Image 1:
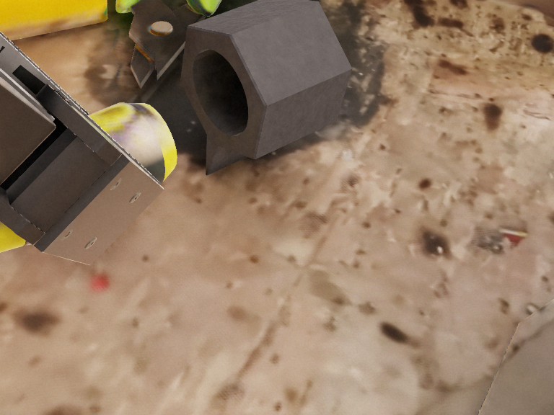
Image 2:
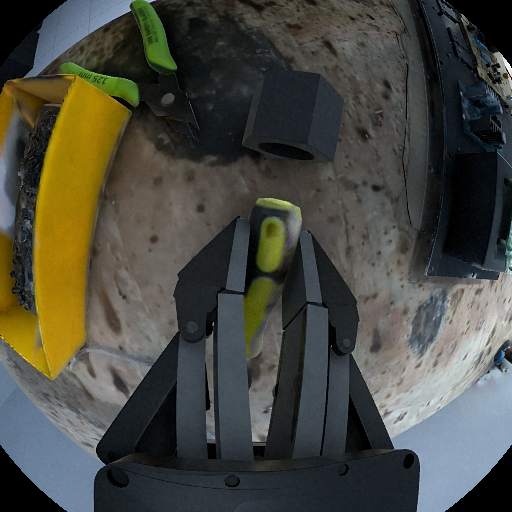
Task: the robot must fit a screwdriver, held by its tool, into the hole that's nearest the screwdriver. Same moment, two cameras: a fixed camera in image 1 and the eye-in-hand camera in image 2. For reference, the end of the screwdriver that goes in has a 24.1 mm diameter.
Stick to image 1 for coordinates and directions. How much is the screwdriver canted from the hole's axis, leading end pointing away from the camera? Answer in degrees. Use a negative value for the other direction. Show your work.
Leading end at (160, 135)
10 mm back along its center line: (128, 149)
If it were straight, that would be at (128, 148)
The difference has a component of 0.2 px farther from the camera
At about 1.58 px/mm, that's 0.2 / 1.58 = 0.1 mm
Its rear end leans asin(0.1 / 10) = 1° that way, so its leading end points closer to the camera
So: -1

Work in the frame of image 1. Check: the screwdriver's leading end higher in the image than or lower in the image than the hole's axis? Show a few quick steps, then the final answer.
Leading end at (160, 135), hole at (219, 93)
Gap along the axis ≈ 21.0 mm
Pushed straight in, it lands at (224, 108)
Its miss has a component of 15.5 px down in the image
Scale that way ≈ 3.71 px/mm
Offset = 15.5 / 3.71 = 4.2 mm
So: Lower

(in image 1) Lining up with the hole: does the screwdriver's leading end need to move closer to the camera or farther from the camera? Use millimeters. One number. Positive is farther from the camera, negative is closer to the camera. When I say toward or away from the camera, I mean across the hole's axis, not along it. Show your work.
Image 1: leading end at (160, 135), hole at (219, 93)
Image 2: leading end at (279, 199), hole at (286, 151)
Let g be the gap along the axis, d the offset away from image 1's camera, and s the offset downward in image 1
s ≈ 4.2 mm
In image 1 it looks 18.5 mm out along the axis: 0.87 g + 0.5 d = 18.5
In image 2 it looks 1.8 mm across the axis (right is positive): -0.84 d + 0.55 s = 1.8
Solving: g = 20.9 mm, d = 0.6 mm
So: -0.6
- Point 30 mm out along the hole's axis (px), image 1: (125, 132)
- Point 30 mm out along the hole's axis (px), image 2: (271, 219)
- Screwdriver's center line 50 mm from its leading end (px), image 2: (257, 300)
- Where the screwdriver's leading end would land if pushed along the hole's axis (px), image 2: (289, 154)

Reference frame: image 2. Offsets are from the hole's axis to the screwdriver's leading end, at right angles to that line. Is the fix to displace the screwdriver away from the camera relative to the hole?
No
